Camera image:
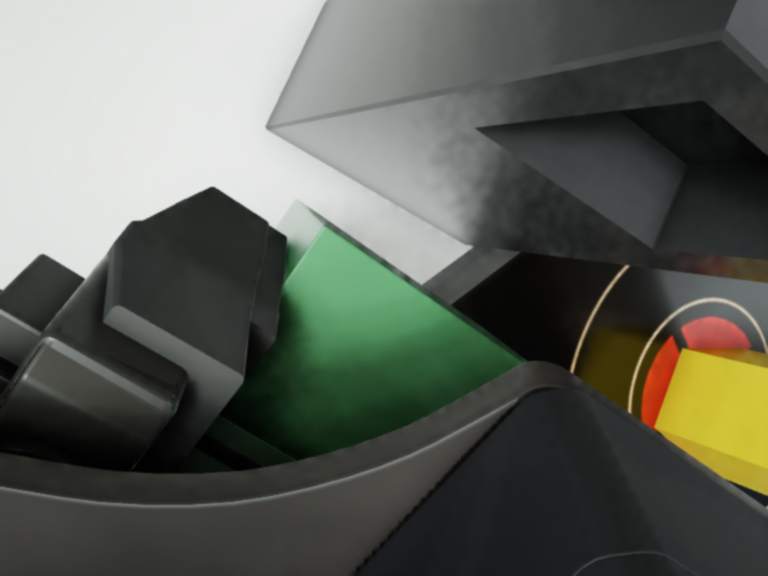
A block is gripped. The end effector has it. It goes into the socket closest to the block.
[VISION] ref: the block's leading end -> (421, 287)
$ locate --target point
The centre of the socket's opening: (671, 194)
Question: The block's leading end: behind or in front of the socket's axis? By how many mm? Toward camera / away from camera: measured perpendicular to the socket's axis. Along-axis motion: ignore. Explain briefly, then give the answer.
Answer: Leading end at (421, 287), socket at (671, 194)
Gap along the axis ≈ 24.4 mm
Pushed straight in, it lands at (492, 127)
Its miss has a component of 2.2 px away from the viewer
Scale that way ≈ 2.51 px/mm
Offset = 2.2 / 2.51 = 0.9 mm
So: 0.9 mm behind
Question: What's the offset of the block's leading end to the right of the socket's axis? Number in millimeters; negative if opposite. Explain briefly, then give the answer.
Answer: Leading end at (421, 287), socket at (671, 194)
Gap along the axis ≈ 24.4 mm
Pushed straight in, it lands at (492, 127)
Its miss has a component of 190.1 px to the left
Scale that way ≈ 7.49 px/mm
Offset = 190.1 / 7.49 = 25.4 mm
So: -25.4
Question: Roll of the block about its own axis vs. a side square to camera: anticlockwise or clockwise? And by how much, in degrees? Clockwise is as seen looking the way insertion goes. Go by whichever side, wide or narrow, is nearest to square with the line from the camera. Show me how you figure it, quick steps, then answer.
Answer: Across its leading end, its midline runs from (307, 208) to (524, 358)
Square to the camera, that would run from (308, 208) to (534, 366)
So it's rolled about 18° clockwise
So: 18° clockwise
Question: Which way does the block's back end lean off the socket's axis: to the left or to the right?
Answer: Left
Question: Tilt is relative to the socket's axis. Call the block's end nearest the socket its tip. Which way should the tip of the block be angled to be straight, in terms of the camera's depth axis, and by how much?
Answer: Away from the camera, 6°
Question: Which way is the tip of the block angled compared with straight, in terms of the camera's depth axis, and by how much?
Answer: Toward the camera, 6°
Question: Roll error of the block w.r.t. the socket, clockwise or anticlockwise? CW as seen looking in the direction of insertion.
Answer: Anticlockwise
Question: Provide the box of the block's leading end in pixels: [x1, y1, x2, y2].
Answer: [295, 197, 581, 401]
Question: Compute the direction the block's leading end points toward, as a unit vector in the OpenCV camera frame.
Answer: [0.57, -0.82, -0.05]
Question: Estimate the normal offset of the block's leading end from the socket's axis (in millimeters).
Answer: 25.4
